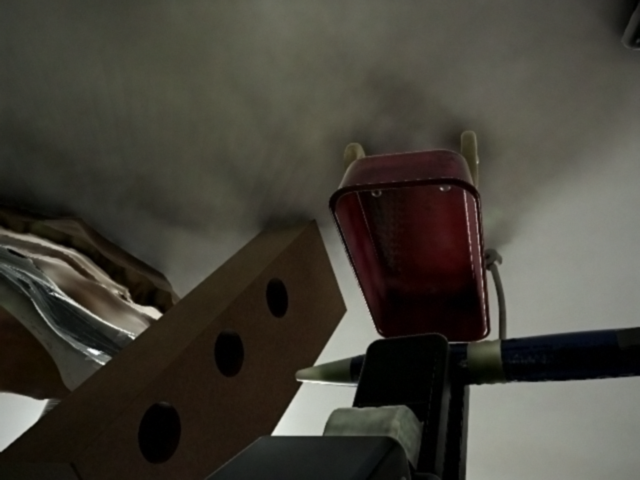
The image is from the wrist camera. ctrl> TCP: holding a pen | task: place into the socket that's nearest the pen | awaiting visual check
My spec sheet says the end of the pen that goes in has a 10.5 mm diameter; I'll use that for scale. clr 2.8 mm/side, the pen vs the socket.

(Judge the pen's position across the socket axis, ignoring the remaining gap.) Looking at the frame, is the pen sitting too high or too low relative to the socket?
Too low

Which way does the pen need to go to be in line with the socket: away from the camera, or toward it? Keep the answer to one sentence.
It needs to go away from the camera.

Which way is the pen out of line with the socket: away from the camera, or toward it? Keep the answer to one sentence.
It is out of line toward the camera.

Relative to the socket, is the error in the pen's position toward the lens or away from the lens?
Toward the lens
